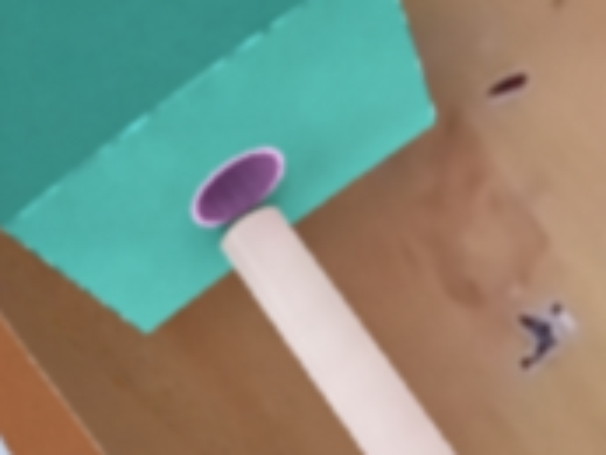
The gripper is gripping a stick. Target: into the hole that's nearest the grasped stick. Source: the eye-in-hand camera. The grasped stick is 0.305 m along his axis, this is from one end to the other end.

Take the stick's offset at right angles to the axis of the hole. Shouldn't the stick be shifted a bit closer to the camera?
Yes
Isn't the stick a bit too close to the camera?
No
